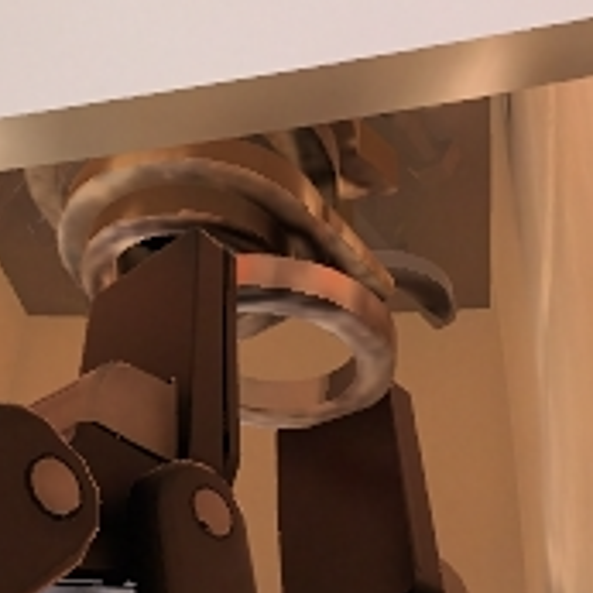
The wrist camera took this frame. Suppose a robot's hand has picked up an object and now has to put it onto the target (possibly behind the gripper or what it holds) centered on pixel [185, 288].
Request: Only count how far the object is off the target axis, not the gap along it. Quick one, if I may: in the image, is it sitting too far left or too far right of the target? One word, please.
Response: right
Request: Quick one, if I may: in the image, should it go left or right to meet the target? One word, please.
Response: left
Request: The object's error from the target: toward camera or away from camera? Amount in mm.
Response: Toward camera, 13.0 mm.
